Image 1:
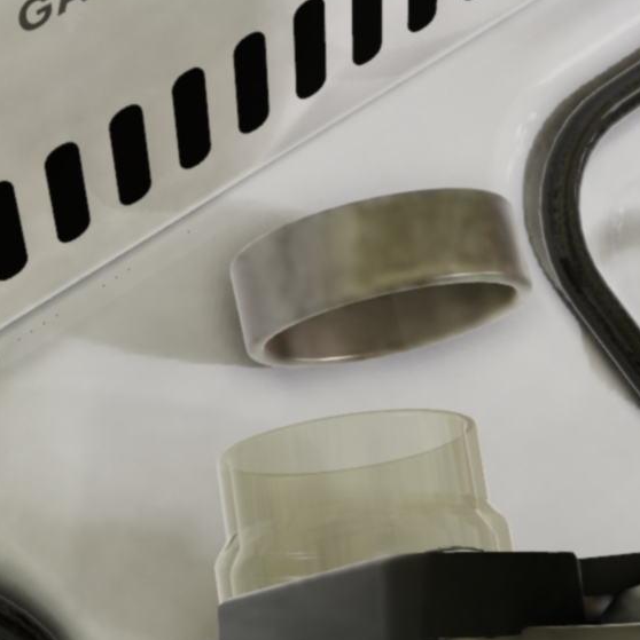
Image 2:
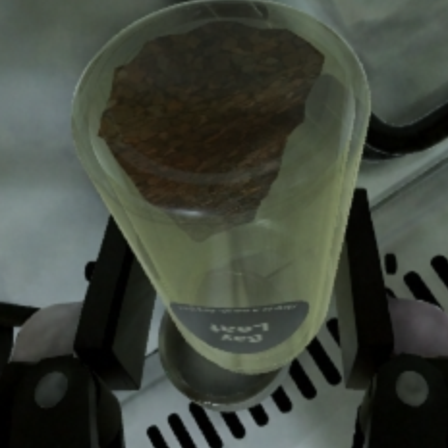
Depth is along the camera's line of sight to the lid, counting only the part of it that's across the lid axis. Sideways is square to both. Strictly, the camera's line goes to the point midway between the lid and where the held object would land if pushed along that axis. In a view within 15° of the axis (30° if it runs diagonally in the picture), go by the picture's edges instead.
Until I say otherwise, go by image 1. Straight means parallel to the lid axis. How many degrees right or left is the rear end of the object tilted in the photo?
4° left.
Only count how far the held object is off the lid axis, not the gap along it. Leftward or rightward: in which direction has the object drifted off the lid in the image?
Leftward
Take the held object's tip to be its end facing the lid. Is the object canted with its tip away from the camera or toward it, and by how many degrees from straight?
Tip away from the camera, 3°
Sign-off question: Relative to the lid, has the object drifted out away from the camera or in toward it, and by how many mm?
In toward the camera, 6.0 mm
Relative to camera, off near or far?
Near
